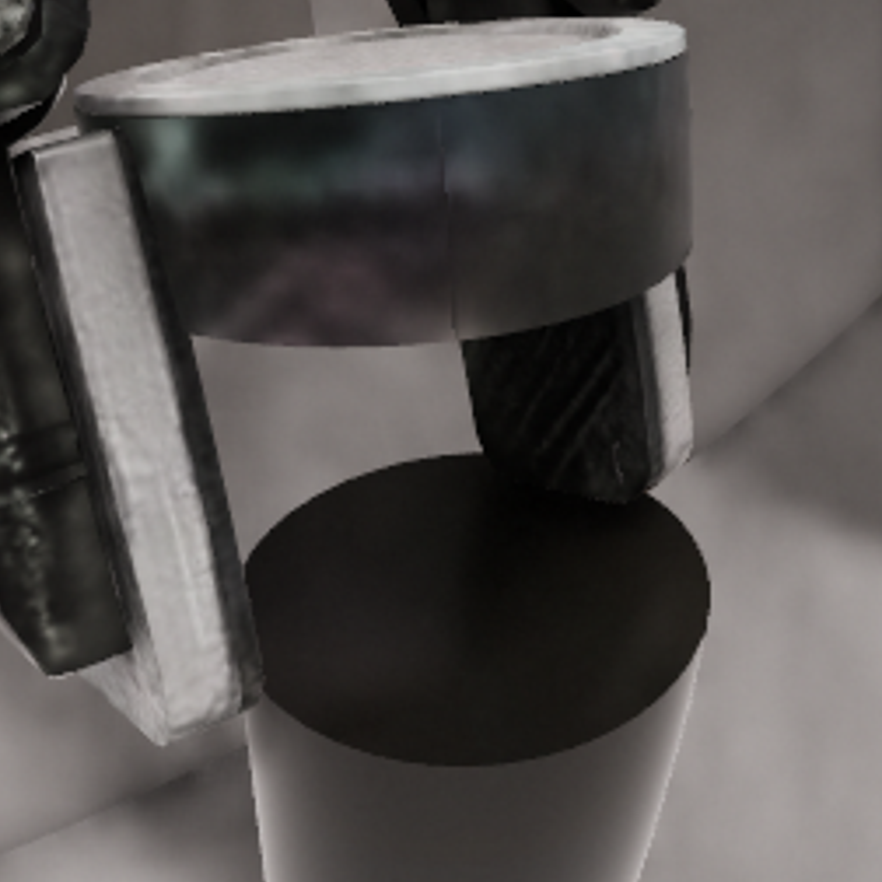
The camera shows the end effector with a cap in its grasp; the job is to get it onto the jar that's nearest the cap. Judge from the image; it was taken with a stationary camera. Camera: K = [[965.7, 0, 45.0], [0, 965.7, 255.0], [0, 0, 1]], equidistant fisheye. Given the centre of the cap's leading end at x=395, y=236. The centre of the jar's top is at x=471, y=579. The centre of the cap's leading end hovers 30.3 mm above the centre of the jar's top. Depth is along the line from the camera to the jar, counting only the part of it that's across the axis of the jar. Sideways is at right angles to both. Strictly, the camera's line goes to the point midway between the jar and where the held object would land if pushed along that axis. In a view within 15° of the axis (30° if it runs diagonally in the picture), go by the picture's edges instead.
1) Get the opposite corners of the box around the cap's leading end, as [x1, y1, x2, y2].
[102, 172, 691, 347]
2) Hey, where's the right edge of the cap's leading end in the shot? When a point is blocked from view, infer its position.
x=682, y=216
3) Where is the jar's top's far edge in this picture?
x=464, y=451
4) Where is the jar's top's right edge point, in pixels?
x=707, y=560
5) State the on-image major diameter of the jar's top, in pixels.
477
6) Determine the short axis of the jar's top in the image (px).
308
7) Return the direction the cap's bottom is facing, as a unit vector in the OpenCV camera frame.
[0.17, 0.96, 0.23]
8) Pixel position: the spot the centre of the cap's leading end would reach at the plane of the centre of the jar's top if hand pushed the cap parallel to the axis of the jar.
x=416, y=591
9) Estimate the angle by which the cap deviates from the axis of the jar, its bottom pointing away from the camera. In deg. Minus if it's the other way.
-4
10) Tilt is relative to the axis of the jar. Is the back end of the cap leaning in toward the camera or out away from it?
away
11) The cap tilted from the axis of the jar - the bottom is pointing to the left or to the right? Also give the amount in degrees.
1° left
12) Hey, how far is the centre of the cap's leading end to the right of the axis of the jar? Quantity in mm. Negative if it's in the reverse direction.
-5
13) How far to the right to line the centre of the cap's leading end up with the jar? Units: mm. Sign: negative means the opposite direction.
5
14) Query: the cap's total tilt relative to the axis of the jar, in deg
4
